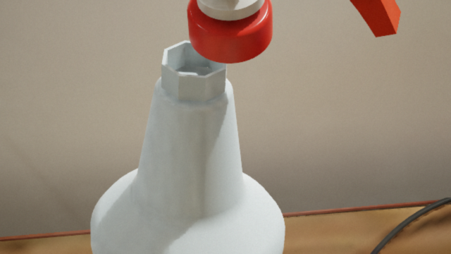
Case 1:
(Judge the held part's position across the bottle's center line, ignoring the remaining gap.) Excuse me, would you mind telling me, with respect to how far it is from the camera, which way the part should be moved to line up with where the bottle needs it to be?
Farther from the camera
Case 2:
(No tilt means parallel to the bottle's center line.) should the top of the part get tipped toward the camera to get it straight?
no
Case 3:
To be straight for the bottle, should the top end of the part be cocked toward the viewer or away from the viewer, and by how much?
Away from the viewer, 13°
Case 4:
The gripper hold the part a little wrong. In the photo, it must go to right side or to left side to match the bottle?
Left side
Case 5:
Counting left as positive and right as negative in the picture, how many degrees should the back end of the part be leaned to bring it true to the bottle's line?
-5°
